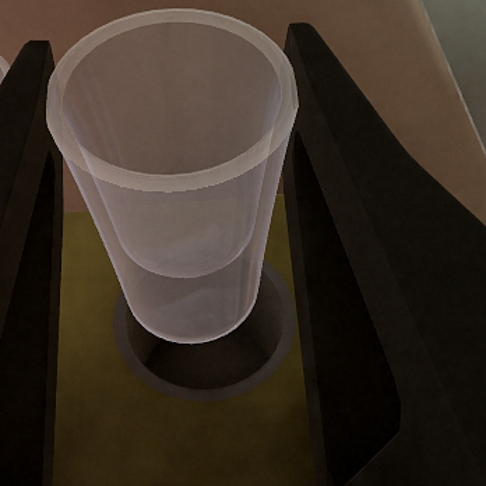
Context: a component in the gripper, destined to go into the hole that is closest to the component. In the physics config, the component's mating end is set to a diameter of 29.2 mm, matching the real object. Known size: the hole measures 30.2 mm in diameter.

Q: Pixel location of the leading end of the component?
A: x=192, y=287
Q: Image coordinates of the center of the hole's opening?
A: x=205, y=315
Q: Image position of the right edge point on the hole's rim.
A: x=283, y=310
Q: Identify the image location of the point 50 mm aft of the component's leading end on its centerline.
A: x=172, y=91
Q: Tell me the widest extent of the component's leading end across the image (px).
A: 132 px
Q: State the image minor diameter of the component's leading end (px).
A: 112 px
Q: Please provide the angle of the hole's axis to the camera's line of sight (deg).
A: 29°
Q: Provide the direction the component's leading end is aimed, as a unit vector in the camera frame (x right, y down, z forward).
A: [0.00, 0.59, 0.81]
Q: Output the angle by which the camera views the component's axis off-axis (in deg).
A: 32°
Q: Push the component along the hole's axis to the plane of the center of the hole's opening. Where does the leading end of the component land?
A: x=193, y=304
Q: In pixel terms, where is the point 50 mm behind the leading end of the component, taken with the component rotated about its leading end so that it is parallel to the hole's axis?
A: x=179, y=93
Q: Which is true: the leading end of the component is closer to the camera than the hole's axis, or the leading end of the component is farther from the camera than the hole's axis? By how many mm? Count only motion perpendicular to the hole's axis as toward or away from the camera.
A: Farther, 2.5 mm
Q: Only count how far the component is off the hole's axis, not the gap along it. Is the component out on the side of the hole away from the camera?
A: Yes
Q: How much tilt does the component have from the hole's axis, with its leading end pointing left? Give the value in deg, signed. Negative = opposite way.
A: -1
